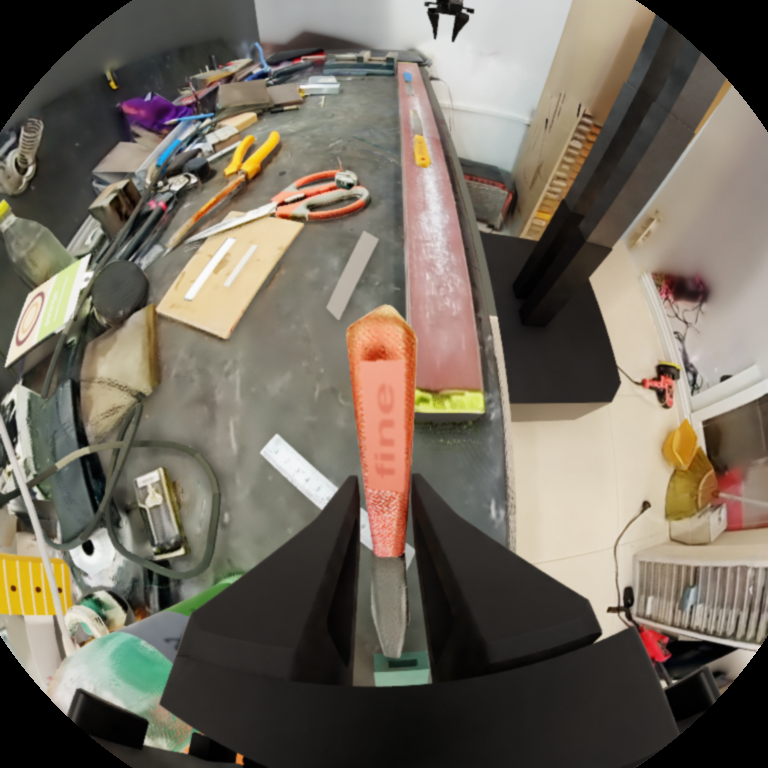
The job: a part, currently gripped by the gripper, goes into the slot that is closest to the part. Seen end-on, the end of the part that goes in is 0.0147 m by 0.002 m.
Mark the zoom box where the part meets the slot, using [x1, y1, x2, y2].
[340, 610, 440, 710]
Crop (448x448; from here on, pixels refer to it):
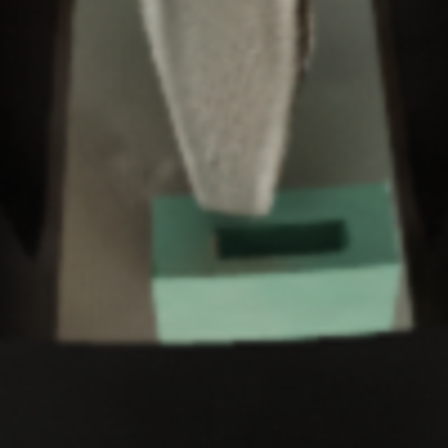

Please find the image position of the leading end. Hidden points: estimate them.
(233, 209)

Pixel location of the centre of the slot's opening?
(280, 240)

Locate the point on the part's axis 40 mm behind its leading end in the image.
(229, 66)

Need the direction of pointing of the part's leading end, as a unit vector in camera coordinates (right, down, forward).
[0.03, 0.97, 0.25]

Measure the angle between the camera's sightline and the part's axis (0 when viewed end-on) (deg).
26°

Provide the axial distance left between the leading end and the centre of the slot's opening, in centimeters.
0.40 cm

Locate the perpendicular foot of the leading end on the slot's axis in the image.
(281, 227)

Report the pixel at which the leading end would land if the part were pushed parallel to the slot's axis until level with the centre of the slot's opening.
(233, 223)

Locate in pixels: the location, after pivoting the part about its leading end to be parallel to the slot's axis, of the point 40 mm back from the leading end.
(229, 49)

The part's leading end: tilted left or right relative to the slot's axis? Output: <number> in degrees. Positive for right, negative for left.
0

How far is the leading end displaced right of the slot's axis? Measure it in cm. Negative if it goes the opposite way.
-0.61

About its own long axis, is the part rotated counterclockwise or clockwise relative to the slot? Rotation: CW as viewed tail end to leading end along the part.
Clockwise

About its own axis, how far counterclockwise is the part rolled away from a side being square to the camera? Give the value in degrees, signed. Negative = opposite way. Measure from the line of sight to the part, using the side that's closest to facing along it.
-11

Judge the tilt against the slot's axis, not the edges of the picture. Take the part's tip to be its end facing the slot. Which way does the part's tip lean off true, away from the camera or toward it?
Away

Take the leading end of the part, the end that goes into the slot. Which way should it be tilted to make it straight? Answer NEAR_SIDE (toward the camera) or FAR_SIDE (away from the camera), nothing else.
NEAR_SIDE

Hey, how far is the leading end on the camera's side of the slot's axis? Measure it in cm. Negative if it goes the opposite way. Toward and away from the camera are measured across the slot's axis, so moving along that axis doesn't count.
-0.31

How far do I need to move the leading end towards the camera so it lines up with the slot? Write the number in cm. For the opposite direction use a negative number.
0.31
